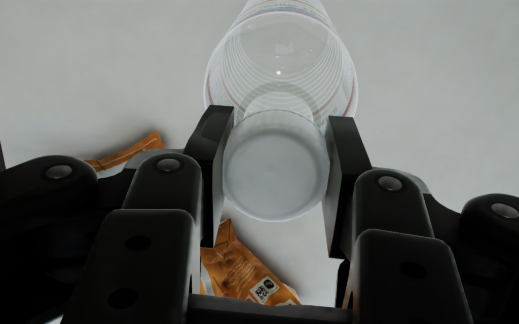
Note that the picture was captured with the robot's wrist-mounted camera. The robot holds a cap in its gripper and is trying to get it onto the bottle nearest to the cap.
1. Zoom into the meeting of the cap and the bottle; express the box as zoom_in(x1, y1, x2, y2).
zoom_in(170, 10, 390, 230)
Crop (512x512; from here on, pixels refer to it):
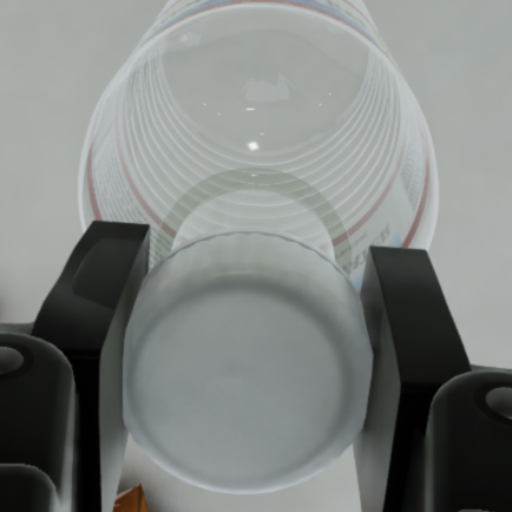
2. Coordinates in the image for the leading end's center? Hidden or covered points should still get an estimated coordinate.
(246, 339)
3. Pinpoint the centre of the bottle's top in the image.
(251, 268)
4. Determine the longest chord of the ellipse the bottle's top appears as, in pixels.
200
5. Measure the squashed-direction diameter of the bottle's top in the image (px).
185
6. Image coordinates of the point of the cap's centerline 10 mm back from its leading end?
(244, 370)
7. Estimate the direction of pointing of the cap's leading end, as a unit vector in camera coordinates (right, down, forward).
[0.05, -0.36, 0.93]
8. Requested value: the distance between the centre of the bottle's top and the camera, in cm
15.0 cm
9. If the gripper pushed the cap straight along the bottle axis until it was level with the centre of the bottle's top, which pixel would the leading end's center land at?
(251, 248)
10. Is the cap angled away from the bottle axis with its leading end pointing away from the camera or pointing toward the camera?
Away
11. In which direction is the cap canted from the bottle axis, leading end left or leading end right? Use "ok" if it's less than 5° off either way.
ok
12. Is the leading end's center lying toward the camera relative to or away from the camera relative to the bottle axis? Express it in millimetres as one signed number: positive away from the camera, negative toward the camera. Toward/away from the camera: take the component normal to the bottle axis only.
-3
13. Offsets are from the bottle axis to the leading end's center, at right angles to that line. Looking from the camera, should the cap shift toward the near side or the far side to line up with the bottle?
Far side
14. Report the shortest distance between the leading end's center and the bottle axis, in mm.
3
